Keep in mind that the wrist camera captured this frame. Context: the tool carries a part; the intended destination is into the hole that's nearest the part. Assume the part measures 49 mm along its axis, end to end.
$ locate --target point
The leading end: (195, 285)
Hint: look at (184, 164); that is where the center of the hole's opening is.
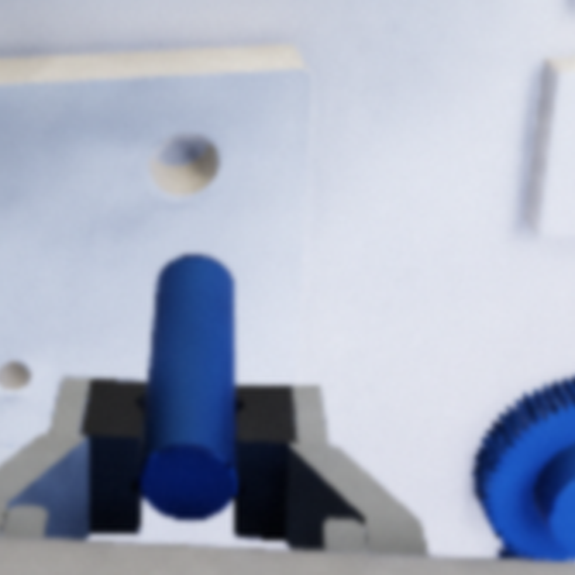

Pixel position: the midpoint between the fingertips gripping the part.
(190, 411)

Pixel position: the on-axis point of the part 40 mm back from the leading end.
(189, 440)

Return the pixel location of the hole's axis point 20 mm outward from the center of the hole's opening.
(196, 210)

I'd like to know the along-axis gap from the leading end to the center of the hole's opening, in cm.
5.12 cm

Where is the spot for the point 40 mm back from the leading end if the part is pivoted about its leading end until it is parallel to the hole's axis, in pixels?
(230, 437)

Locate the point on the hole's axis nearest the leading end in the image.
(218, 298)

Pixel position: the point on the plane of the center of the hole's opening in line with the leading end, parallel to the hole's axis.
(164, 153)

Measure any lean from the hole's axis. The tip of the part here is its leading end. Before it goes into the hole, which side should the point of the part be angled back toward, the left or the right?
It should be angled back toward the left.

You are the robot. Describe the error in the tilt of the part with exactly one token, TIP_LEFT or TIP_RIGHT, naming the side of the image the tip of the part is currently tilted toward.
TIP_RIGHT

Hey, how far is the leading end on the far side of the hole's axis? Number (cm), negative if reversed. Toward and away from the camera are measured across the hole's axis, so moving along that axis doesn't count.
-0.43

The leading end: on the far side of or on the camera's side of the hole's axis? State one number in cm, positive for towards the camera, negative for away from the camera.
0.43
